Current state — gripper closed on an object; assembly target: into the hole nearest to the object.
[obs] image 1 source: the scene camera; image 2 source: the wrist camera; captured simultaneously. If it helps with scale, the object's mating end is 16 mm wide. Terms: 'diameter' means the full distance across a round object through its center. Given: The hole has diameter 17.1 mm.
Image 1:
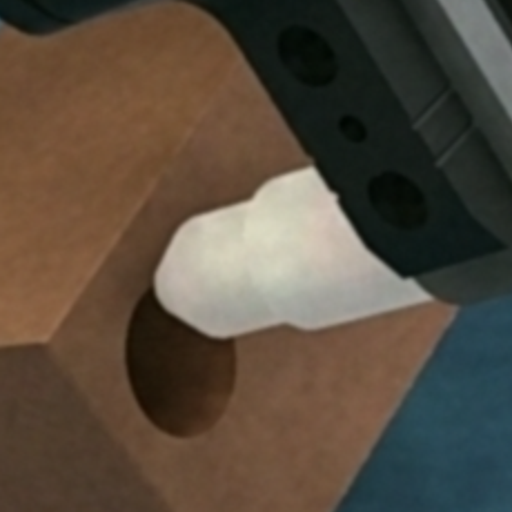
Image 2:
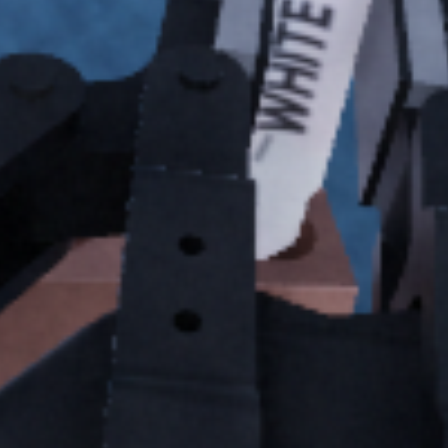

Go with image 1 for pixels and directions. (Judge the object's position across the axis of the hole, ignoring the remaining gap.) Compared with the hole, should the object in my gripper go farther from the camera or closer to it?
It should go farther from the camera.

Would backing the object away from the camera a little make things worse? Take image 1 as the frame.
No

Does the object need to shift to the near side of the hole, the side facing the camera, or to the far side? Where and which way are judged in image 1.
far

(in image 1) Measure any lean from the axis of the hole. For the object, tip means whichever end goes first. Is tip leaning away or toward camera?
away

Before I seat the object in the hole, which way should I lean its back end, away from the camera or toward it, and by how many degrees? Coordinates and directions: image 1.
Away from the camera, by 3 degrees.

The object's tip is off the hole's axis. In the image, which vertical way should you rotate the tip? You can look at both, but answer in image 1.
Up

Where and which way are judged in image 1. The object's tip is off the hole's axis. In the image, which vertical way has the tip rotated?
Down

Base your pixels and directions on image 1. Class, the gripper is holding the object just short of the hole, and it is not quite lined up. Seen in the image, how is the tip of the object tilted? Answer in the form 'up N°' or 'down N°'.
down 7°

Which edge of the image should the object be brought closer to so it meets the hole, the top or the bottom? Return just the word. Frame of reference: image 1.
bottom

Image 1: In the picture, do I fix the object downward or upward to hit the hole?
Fix it downward in the picture.
